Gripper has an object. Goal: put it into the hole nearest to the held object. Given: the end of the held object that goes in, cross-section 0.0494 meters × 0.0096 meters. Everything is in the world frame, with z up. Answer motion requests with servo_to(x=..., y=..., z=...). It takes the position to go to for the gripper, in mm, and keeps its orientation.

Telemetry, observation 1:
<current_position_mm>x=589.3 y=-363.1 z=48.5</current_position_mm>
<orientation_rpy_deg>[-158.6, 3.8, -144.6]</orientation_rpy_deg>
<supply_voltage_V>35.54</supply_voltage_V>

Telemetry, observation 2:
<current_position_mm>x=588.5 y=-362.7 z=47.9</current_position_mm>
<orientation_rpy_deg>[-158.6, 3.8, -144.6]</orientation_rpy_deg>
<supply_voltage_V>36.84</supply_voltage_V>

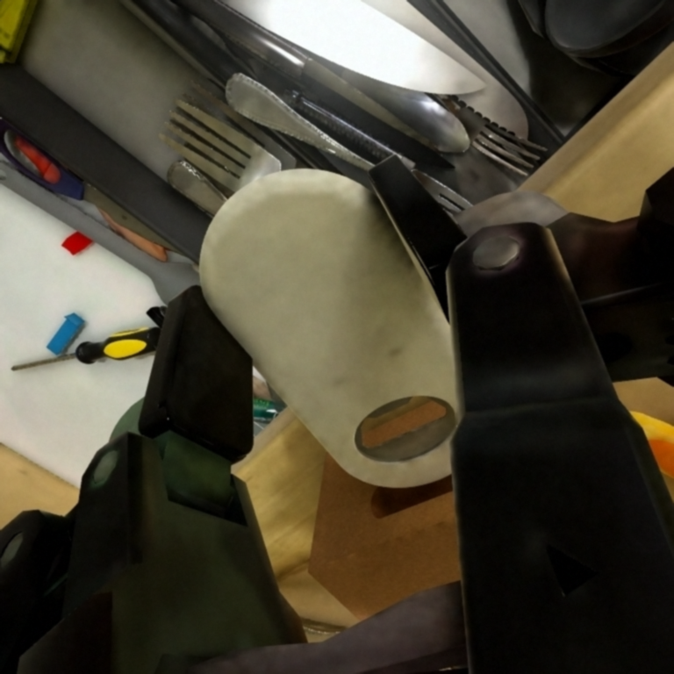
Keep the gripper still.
servo_to(x=588.5, y=-362.7, z=47.9)
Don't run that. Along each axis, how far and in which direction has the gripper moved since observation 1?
x=-0.8 y=0.4 z=-0.6
